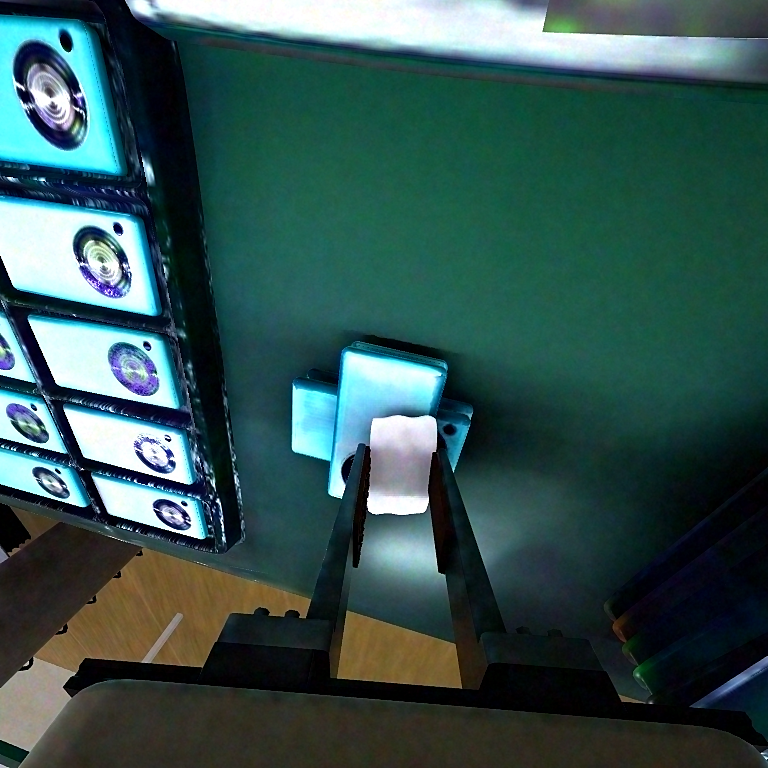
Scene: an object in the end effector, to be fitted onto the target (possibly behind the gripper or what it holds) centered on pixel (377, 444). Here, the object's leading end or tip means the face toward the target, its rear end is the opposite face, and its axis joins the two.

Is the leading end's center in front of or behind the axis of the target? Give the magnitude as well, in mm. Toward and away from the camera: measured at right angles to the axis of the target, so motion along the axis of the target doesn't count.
0 mm

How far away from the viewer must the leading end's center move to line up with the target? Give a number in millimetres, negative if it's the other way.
0

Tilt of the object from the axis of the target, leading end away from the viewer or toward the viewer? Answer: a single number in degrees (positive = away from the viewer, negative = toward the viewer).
8

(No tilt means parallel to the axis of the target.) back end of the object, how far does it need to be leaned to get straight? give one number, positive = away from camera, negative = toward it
+8°

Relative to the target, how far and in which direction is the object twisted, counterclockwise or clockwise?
It's twisted 6° counterclockwise.

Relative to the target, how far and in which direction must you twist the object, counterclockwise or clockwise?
Twist it 6° clockwise.

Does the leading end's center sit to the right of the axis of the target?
Yes

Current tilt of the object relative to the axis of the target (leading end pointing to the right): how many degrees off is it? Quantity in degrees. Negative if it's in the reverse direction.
-7

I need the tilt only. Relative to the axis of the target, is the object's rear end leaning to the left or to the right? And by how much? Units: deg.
7° right

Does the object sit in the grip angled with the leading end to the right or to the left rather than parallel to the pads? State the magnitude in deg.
0°

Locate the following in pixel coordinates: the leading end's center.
(401, 465)

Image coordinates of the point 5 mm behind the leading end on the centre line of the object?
(401, 470)

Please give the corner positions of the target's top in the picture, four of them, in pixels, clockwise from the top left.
(341, 350), (446, 373), (406, 517), (327, 496)

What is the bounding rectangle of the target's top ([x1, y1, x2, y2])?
[327, 350, 446, 517]

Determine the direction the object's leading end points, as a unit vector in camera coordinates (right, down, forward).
[0.03, -0.31, 0.95]

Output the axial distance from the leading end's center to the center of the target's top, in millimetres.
11

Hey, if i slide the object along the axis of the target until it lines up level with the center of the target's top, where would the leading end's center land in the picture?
(403, 452)

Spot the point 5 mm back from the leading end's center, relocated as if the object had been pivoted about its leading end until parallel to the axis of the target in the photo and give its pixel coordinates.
(400, 471)
